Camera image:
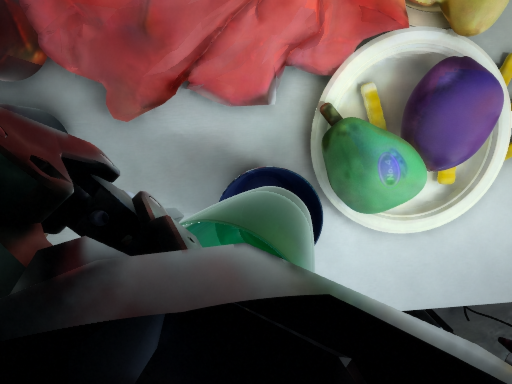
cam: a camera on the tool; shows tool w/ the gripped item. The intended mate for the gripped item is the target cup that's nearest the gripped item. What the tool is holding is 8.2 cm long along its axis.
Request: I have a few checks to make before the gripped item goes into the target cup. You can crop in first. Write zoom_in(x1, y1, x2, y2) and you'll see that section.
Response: zoom_in(160, 120, 390, 350)
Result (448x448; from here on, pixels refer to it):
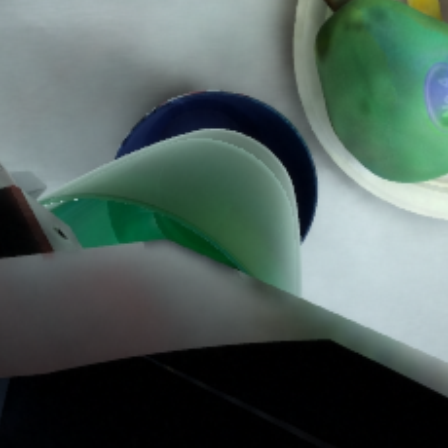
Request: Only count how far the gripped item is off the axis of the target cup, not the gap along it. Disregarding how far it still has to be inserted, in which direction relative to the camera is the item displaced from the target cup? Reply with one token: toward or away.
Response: toward
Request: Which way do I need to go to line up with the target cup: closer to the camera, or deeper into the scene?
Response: Deeper into the scene.
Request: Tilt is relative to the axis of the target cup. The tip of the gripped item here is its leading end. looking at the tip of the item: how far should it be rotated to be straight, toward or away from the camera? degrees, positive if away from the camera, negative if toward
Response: +5°
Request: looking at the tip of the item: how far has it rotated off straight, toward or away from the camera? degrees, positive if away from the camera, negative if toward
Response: -5°
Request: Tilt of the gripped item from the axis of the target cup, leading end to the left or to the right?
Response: Right
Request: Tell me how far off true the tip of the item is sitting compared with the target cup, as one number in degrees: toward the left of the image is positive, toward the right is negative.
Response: -22°
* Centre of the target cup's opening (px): [213, 196]
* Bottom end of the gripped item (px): [221, 197]
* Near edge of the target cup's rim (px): [185, 98]
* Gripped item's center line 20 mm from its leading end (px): [204, 225]
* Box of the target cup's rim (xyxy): [111, 95, 314, 290]
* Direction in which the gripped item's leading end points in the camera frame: [0.31, -0.36, 0.88]
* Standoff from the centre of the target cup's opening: 16.6 mm
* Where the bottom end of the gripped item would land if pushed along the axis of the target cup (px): [217, 184]
